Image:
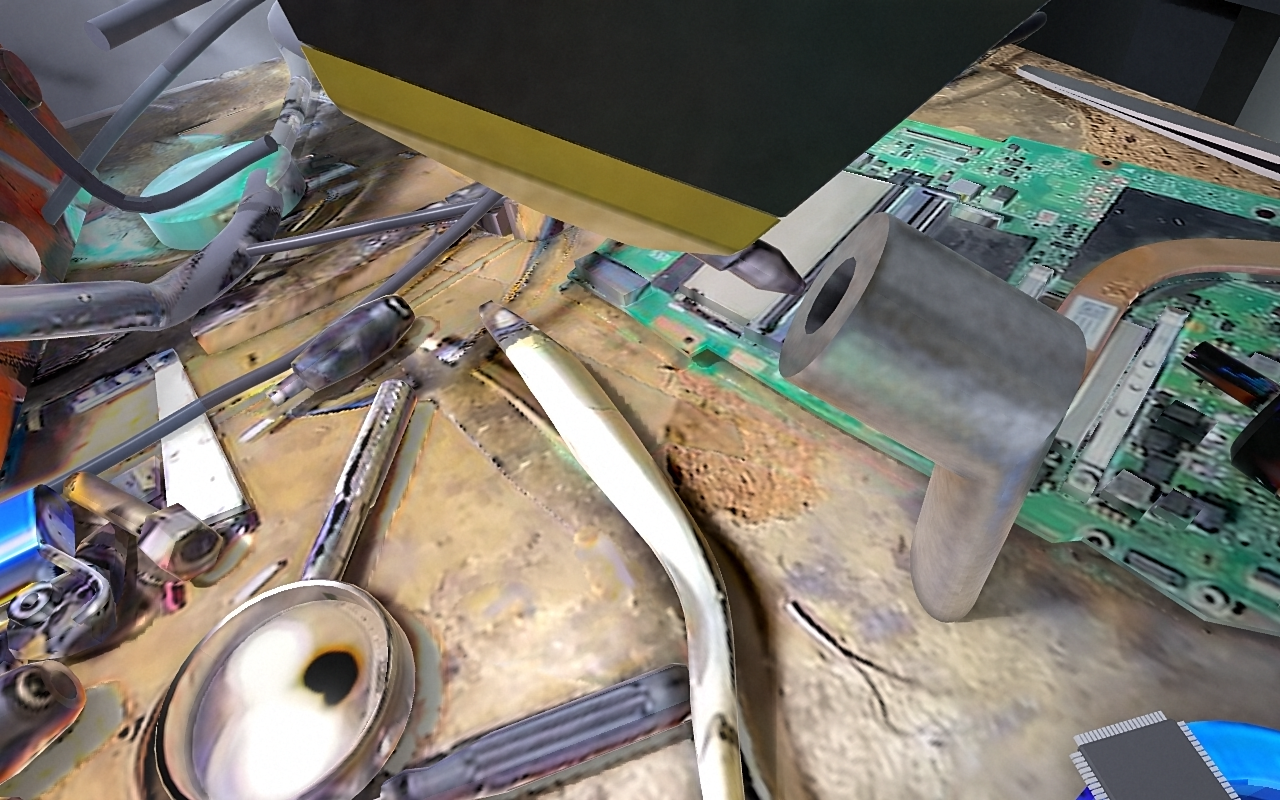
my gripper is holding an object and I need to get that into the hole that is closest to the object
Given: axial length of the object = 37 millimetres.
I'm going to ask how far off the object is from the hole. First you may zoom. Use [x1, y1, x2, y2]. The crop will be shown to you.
[710, 190, 900, 380]
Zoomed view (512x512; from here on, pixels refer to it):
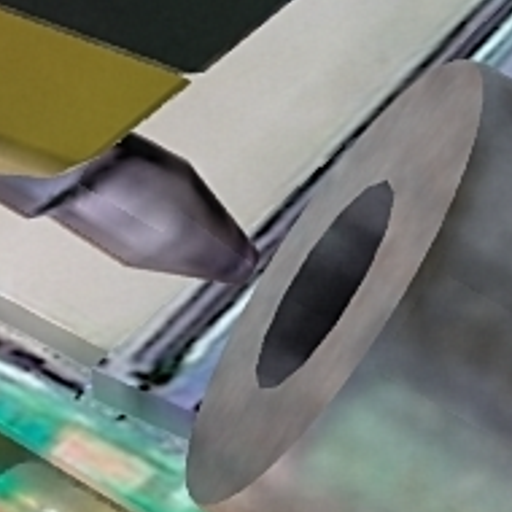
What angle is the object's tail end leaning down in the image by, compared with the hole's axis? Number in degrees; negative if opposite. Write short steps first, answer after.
Leading end at (248, 268)
10 mm back along its center line: (78, 168)
If it were straight, that would be at (74, 169)
The difference has a component of 2.7 px up in the image
At about 21.05 px/mm, that's 2.7 / 21.05 = 0.1 mm
Its tail end leans asin(0.1 / 10) = 1° that way, so its leading end points down in the image
=> -1
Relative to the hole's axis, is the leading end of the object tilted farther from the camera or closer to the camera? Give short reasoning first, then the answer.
If it were straight, the object would be seen about 77° from end-on
It's seen about 72° from end-on
Its tail end leans 77 - 72 = 5° closer to the camera, so its leading end points farther from the camera
=> farther
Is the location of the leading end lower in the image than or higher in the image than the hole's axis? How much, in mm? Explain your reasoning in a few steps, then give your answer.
Leading end at (248, 268), hole at (322, 285)
Gap along the axis ≈ 4.0 mm
Pushed straight in, it lands at (317, 307)
Its miss has a component of 21.2 px down in the image
Scale that way ≈ 20.58 px/mm
Offset = 21.2 / 20.58 = 1.0 mm
=> lower, 1.0 mm
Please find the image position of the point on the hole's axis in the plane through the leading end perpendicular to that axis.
(254, 247)
